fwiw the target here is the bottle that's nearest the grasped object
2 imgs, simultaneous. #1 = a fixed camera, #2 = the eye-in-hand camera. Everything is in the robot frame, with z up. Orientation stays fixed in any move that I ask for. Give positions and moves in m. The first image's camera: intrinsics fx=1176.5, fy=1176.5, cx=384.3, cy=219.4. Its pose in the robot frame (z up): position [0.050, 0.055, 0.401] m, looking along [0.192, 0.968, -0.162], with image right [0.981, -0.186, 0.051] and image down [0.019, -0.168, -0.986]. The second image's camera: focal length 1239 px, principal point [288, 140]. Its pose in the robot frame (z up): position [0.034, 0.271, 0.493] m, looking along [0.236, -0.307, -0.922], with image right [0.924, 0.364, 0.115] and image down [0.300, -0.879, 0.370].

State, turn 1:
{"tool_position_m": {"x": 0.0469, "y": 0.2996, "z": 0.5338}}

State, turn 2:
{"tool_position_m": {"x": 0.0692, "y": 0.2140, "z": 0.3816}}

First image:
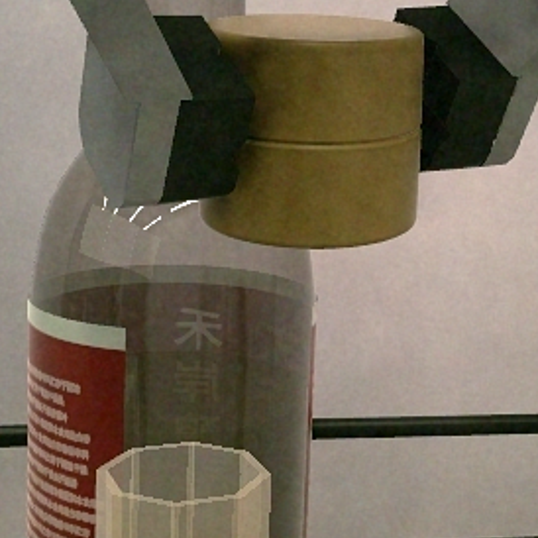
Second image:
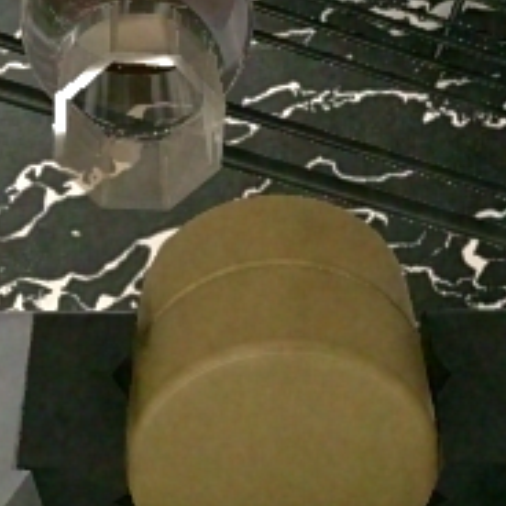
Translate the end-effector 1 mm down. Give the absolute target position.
{"x": 0.0692, "y": 0.2140, "z": 0.3806}
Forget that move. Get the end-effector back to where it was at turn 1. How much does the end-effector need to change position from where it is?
{"x": -0.0223, "y": 0.0856, "z": 0.1522}
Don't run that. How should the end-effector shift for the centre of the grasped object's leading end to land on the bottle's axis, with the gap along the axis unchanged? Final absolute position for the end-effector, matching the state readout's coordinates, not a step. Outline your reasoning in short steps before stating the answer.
Now at {"x": 0.0692, "y": 0.2140, "z": 0.3816}
Move by {"x": -0.0158, "y": 0.0012, "z": 0.0000}
x: 0.0692 - 0.0158 = 0.0534
y: 0.2140 + 0.0012 = 0.2152
z: 0.3816 + 0.0000 = 0.3816
Answer: {"x": 0.0534, "y": 0.2152, "z": 0.3816}
